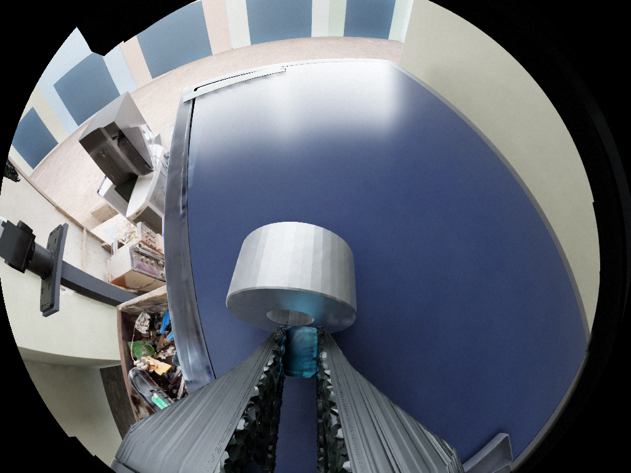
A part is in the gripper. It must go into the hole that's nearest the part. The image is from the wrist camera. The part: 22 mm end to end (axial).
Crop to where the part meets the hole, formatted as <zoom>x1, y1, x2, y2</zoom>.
<zoom>240, 290, 370, 420</zoom>
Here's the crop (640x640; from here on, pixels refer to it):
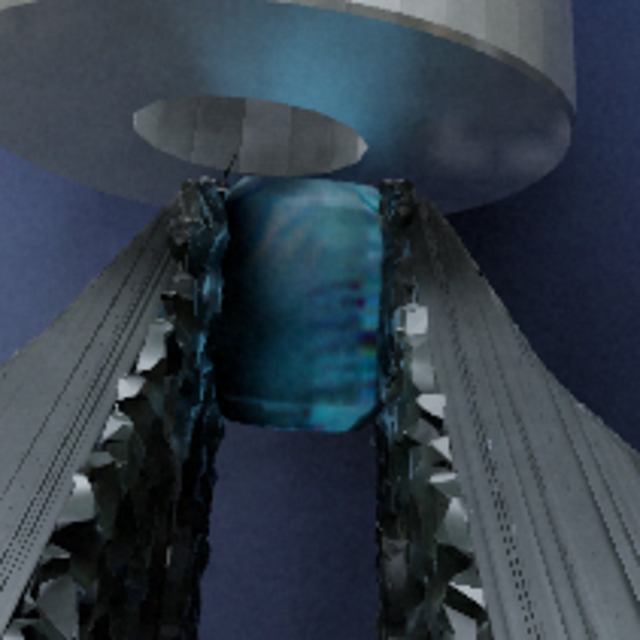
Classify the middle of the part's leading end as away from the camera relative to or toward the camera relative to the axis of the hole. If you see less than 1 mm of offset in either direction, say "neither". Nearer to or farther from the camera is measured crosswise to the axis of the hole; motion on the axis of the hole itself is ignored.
Away
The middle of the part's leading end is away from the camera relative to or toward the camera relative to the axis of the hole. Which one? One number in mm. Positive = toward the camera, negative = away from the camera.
-3.2
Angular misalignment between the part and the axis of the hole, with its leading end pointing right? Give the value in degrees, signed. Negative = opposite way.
-0.6
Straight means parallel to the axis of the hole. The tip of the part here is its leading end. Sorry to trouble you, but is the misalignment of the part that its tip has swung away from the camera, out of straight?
No
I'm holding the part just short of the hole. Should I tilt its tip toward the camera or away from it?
Away from the camera.
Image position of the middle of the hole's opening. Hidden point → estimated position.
(249,139)
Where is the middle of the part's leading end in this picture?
(310,185)
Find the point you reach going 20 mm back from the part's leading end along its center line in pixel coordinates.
(295,401)
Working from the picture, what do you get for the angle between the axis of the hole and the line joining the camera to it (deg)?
70.5°
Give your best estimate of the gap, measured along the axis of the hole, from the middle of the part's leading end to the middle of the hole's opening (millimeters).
2.8 mm
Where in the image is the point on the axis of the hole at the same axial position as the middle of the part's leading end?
(246,168)
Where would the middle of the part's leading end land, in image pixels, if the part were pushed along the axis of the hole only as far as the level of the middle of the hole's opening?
(312,157)
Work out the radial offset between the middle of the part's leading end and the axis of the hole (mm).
6.6 mm
